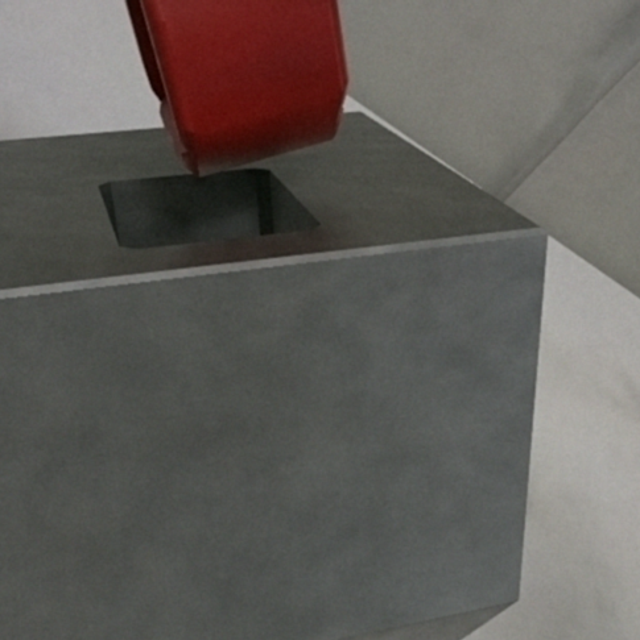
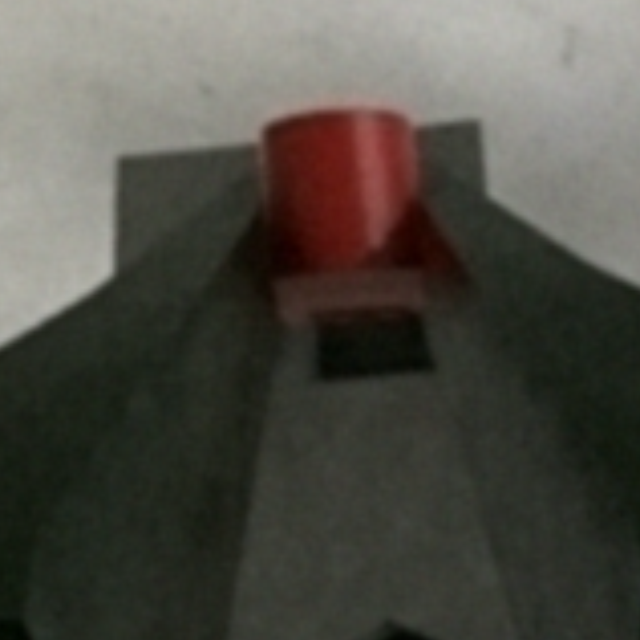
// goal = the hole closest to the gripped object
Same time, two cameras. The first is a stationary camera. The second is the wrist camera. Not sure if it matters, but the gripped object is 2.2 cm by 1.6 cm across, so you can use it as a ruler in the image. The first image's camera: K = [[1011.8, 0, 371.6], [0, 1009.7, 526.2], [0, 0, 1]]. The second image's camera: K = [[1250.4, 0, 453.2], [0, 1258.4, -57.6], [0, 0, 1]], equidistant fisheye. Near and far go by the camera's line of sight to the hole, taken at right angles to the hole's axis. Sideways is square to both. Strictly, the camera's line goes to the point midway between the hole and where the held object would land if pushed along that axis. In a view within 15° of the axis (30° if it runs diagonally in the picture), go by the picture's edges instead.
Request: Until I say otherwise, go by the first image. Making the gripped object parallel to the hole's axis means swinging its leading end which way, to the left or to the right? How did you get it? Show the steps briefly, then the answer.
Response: Leading end at [255, 142]
10 mm back along its center line: [232, 37]
If it were straight, that would be at [247, 32]
The difference has a component of 16.1 px to the left
At about 10.69 px/mm, that's 16.1 / 10.69 = 1.5 mm
Its rear end leans asin(1.5 / 10) = 9° that way, so its leading end points to the right
Final answer: left

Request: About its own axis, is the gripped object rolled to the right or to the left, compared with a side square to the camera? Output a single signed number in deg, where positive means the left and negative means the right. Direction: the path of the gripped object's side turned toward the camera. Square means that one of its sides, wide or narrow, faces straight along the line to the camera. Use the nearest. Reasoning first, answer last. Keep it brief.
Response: Across its leading end, its midline runs from [178, 163] to [331, 121]
Square to the camera, that would run from [177, 159] to [333, 125]
So it's rolled about 9° to the right
Final answer: -9

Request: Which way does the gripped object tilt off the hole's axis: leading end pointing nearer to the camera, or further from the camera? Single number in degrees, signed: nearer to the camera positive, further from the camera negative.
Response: -9

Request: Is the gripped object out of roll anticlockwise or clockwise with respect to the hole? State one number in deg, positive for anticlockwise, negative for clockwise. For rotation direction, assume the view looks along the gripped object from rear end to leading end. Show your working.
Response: Across its leading end, its midline runs from [178, 163] to [331, 121]
Matched to the hole, that would run from [178, 163] to [331, 121]
So it's rolled about 0°
Final answer: 0
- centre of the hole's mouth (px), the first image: [202, 203]
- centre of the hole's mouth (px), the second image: [366, 314]
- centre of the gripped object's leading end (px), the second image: [356, 264]
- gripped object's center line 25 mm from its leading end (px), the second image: [349, 238]
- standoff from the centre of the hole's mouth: 5.4 mm
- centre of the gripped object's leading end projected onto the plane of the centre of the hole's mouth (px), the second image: [362, 275]
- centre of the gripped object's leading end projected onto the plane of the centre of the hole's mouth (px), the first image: [259, 197]
